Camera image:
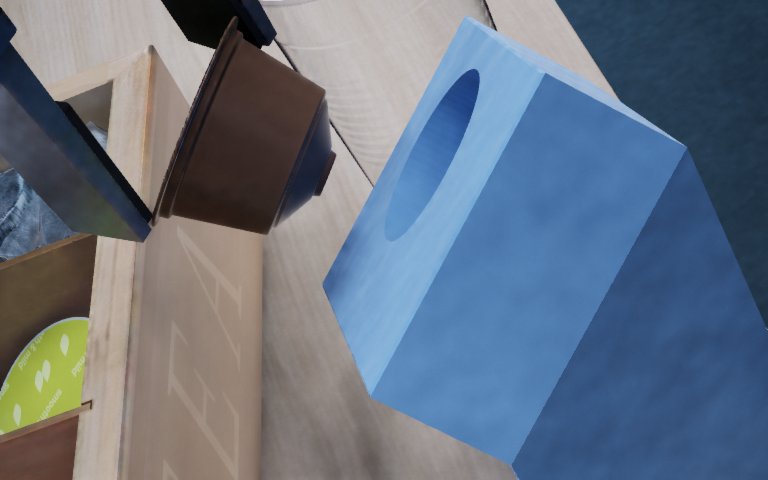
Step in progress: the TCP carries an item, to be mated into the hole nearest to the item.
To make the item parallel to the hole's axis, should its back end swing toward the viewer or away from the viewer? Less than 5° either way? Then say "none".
Toward
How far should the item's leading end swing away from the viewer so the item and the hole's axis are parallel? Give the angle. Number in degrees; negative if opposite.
+10
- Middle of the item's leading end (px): [328, 175]
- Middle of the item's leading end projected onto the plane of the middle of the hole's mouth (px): [381, 202]
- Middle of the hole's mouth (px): [431, 155]
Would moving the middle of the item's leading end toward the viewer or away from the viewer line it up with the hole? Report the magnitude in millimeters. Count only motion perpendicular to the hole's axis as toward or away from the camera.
Toward, 26.7 mm
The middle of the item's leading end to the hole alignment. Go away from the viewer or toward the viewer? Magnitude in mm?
Toward, 26.7 mm
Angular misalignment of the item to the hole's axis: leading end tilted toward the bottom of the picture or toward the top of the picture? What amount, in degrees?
Up, 5°
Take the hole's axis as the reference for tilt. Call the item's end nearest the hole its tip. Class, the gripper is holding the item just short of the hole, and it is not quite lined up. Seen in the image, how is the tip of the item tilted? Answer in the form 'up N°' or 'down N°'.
up 5°
